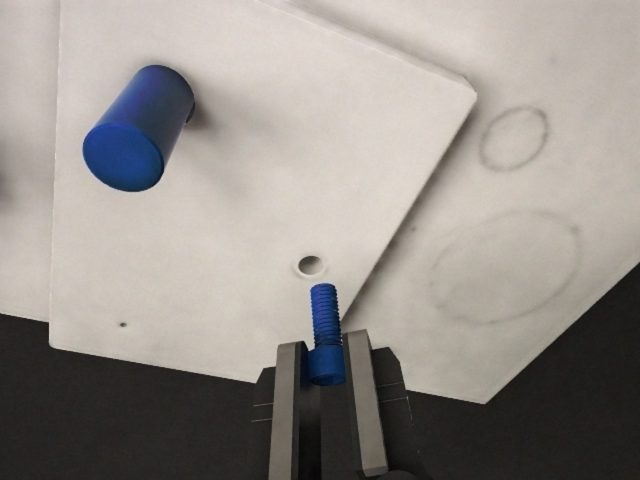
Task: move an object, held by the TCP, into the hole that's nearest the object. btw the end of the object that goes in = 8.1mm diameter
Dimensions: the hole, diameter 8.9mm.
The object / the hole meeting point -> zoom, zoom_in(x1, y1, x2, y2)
zoom_in(200, 150, 460, 410)
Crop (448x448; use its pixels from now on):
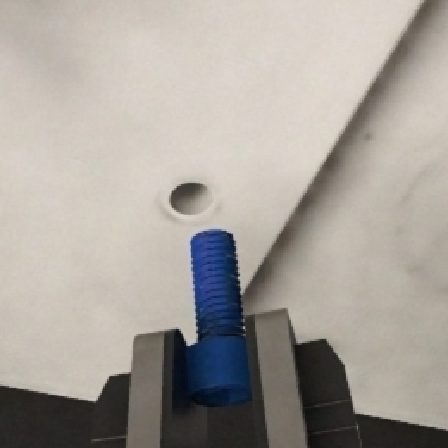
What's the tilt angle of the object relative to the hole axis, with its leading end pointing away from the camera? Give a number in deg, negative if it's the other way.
-19
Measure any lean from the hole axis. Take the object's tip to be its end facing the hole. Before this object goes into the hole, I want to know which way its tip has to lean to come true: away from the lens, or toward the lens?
Away from the lens
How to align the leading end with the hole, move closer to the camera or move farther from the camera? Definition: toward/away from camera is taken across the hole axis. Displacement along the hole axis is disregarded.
farther
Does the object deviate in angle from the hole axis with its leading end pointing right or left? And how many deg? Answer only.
1 deg left
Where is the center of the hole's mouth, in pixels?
[191, 199]
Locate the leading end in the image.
[212, 239]
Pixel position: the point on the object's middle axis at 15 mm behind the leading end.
[219, 319]
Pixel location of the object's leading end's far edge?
[212, 249]
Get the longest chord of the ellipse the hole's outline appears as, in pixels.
43
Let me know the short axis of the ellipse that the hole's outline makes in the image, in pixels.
32
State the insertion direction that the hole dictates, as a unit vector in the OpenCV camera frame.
[-0.05, -0.63, 0.78]
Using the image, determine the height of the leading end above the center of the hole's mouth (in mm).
20
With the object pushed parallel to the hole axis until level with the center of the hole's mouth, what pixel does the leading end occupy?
[206, 168]
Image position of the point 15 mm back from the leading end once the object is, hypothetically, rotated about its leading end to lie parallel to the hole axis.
[217, 304]
